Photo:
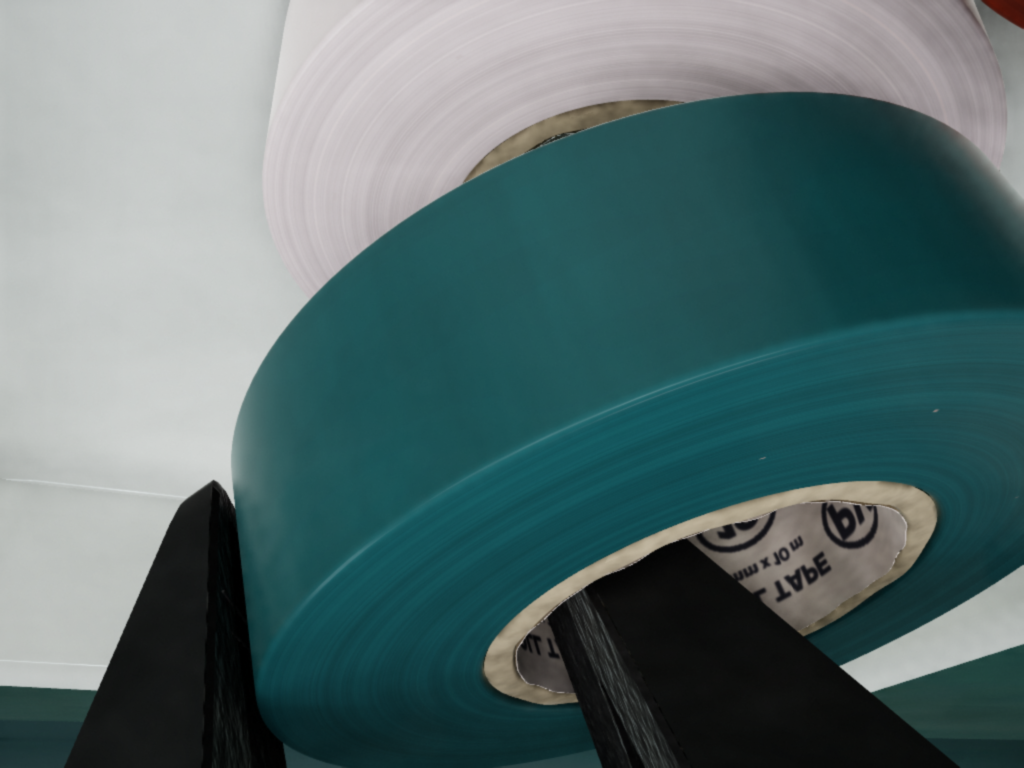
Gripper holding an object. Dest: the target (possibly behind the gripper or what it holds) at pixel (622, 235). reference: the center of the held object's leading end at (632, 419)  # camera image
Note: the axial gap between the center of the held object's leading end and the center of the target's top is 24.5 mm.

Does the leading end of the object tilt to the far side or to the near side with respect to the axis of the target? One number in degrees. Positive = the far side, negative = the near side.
3.1

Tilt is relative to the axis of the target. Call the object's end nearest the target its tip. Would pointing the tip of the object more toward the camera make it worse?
No

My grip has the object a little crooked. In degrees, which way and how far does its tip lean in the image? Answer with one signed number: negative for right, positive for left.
15.0°

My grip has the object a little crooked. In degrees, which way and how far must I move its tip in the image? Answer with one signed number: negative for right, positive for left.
-15.0°

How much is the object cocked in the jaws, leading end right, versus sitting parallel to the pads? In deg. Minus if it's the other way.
2.1

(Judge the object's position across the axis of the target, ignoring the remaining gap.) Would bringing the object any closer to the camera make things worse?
Yes

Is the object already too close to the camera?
Yes

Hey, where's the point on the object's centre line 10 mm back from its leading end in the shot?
(671, 514)

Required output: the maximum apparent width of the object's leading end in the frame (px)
825 px

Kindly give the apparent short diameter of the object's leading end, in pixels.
433 px

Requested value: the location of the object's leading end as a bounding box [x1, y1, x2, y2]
[230, 89, 1012, 599]

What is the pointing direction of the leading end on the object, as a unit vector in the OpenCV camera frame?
[-0.26, -0.78, 0.56]

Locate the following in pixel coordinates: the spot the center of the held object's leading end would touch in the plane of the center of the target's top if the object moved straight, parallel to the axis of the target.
(613, 211)

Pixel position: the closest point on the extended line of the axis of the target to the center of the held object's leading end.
(642, 438)
